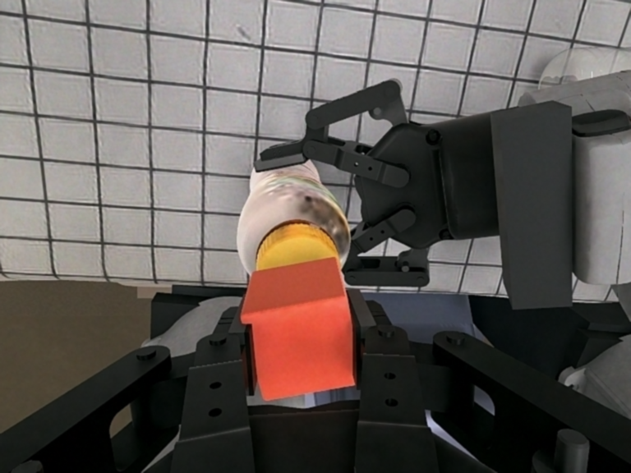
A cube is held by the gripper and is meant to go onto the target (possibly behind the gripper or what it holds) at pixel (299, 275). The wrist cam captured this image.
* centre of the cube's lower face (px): (302,301)
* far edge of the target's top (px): (304,311)
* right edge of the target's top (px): (340,269)
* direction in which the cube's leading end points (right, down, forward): [-0.05, -0.33, 0.94]
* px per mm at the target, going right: 2.2
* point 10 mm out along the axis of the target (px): (301,285)
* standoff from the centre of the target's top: 14.2 mm
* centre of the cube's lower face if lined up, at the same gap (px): (301,290)
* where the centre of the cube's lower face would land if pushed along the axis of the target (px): (299,285)
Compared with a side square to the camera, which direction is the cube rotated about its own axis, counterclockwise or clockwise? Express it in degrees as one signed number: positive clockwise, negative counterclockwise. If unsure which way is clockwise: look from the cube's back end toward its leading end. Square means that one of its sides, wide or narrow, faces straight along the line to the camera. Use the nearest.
-9.4
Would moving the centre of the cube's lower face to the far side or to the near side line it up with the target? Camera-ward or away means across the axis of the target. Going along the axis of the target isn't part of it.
near side
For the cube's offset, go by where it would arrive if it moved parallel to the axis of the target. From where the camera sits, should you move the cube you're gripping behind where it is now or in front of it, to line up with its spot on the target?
In front
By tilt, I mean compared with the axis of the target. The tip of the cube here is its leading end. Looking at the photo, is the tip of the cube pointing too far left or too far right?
It's pointing too far right.
